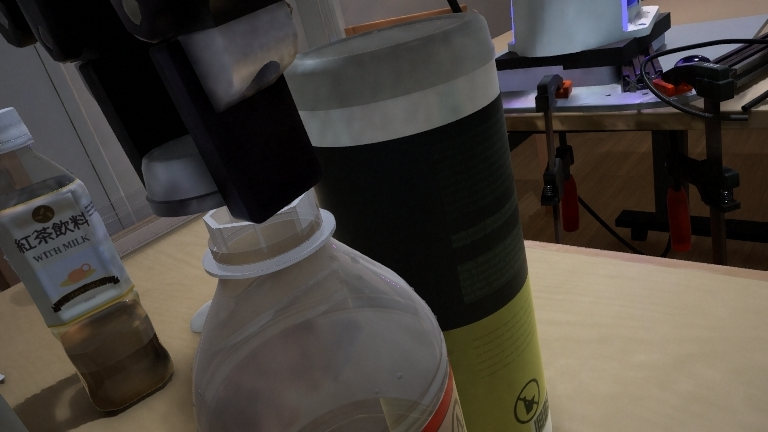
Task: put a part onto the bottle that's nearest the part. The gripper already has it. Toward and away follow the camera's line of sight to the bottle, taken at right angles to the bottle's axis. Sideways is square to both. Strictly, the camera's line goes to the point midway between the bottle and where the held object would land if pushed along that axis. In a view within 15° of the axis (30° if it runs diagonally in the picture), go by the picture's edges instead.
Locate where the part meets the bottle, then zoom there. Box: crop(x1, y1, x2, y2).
crop(100, 30, 370, 300)
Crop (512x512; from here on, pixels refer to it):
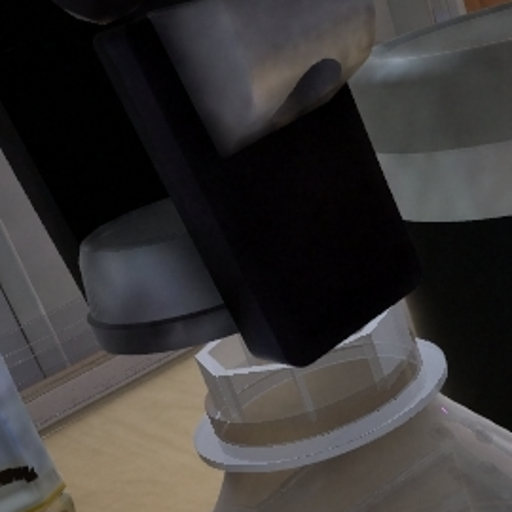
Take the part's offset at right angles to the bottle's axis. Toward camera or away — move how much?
7 mm toward the camera.
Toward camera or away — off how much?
7 mm away from the camera.
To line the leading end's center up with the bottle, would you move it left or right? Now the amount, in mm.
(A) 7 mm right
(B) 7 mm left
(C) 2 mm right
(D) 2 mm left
A
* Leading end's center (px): (222, 301)
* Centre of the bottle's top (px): (297, 326)
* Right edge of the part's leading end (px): (341, 262)
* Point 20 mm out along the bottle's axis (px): (237, 164)
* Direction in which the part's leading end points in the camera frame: [0.22, 0.89, 0.39]
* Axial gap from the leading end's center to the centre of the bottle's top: 4 mm
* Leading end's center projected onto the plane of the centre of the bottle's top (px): (234, 330)
